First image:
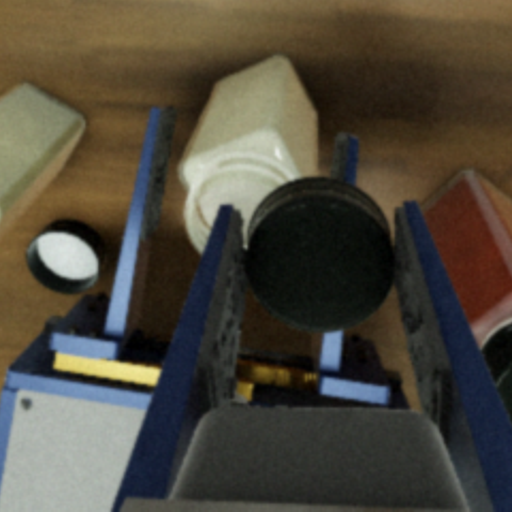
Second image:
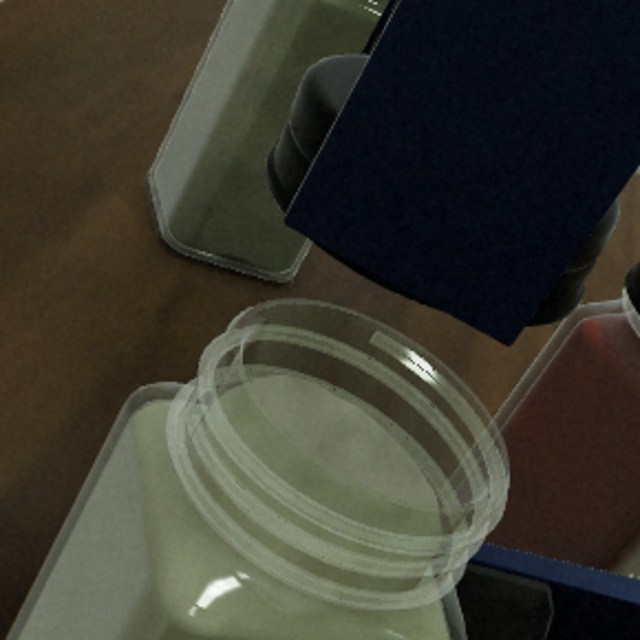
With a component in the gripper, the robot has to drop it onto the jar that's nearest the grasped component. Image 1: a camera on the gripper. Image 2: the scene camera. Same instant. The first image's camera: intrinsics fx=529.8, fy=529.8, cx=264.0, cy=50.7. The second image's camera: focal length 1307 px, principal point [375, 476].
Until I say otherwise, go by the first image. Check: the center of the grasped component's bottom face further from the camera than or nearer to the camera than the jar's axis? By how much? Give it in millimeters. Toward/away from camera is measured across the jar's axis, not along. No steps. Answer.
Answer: 5 mm nearer

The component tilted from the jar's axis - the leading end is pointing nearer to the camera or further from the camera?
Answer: further

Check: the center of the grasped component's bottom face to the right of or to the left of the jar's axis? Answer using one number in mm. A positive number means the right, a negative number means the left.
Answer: 23

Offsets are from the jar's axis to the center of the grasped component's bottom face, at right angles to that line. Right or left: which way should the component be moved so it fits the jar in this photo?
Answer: left

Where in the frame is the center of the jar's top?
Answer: [241, 227]

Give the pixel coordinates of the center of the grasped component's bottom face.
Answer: [318, 242]

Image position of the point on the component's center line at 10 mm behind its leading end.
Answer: [319, 263]

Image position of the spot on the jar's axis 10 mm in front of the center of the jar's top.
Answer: [236, 248]

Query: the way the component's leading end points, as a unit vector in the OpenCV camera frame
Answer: [0.08, -0.19, 0.98]

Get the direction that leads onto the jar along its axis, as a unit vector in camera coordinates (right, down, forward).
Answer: [0.08, -0.31, 0.95]

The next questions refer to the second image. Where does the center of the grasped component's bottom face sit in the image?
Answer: [425, 228]

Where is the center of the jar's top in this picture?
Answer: [375, 399]

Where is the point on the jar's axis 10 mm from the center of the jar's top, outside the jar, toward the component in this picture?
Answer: [420, 330]

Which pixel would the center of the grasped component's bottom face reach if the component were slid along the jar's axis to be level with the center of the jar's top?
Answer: [384, 295]

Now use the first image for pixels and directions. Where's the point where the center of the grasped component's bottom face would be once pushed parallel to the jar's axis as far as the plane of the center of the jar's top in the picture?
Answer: [317, 220]

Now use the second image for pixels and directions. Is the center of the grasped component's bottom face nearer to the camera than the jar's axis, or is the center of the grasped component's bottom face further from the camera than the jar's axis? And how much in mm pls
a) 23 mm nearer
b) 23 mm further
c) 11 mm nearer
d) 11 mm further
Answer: b

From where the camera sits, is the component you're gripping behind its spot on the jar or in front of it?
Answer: Behind
